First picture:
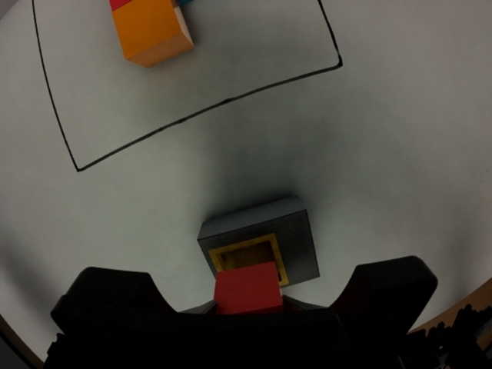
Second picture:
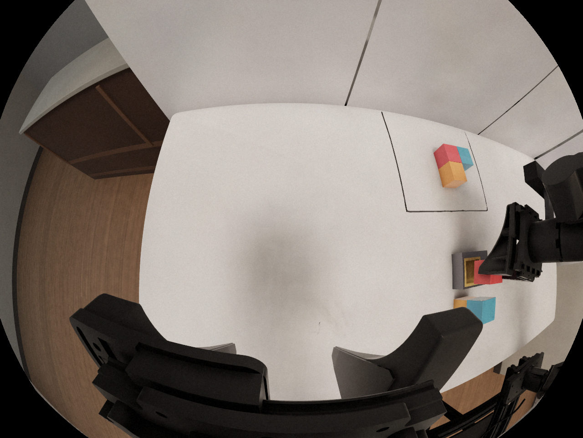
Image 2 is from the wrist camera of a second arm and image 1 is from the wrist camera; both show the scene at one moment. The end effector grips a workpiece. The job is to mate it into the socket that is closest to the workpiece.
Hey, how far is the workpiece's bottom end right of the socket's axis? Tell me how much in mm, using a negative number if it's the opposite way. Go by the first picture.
0.4

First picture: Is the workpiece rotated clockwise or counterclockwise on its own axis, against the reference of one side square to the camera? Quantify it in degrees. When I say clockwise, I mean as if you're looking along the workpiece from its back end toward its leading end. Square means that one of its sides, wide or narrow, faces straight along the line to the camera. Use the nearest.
counterclockwise, 11°

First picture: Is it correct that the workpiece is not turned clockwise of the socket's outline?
No

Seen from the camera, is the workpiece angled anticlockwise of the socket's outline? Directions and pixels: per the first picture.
No

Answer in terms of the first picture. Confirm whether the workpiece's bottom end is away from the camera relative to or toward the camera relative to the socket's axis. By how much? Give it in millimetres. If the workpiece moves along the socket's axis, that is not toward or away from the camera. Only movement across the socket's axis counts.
away, 1.9 mm

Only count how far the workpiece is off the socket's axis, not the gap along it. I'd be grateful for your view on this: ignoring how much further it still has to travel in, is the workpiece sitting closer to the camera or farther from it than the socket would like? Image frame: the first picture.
farther
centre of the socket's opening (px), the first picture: (250, 268)
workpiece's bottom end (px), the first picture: (251, 287)
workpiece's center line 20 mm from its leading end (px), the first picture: (252, 307)
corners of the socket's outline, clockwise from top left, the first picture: (215, 254), (269, 239), (282, 281), (233, 292)
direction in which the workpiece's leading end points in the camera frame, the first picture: [-0.02, -0.33, 0.94]
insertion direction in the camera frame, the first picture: [-0.01, -0.30, 0.95]
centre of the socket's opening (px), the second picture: (473, 271)
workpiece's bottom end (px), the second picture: (480, 271)
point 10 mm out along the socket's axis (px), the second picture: (476, 271)
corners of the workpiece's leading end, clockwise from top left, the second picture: (474, 260), (486, 260), (486, 282), (473, 283)
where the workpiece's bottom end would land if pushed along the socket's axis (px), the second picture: (473, 272)
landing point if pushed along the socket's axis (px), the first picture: (250, 270)
